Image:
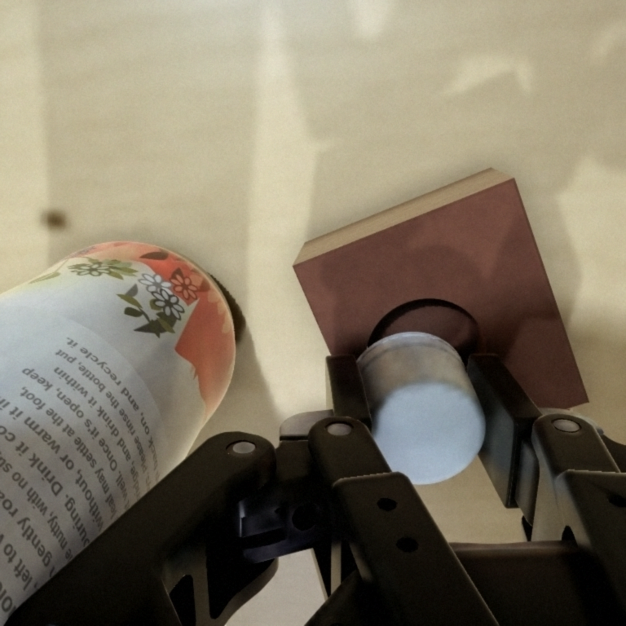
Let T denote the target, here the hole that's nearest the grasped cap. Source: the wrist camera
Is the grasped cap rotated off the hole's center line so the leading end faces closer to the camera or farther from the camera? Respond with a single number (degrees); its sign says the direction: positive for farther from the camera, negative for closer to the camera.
-7.2
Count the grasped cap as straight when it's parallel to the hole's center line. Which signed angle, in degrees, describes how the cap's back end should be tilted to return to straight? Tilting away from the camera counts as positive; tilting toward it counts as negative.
-7.2°
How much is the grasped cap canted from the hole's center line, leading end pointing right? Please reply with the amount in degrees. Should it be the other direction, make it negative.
-5.5
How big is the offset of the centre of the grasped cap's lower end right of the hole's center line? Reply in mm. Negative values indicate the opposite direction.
-6
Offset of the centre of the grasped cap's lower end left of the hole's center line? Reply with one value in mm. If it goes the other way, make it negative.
+6
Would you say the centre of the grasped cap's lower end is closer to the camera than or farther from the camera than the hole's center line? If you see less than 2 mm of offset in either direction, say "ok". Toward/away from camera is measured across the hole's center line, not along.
Farther
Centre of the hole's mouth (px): x=425, y=354
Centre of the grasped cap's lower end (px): x=406, y=383
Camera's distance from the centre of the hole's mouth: 18.0 cm
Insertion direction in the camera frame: [0.09, -0.29, 0.95]
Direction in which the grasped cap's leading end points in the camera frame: [-0.03, -0.39, 0.92]
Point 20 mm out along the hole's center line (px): x=432, y=383
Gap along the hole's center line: 7 mm
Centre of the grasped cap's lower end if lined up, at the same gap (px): x=427, y=363
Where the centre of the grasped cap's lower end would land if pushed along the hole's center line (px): x=404, y=374
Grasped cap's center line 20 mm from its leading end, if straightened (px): x=410, y=417
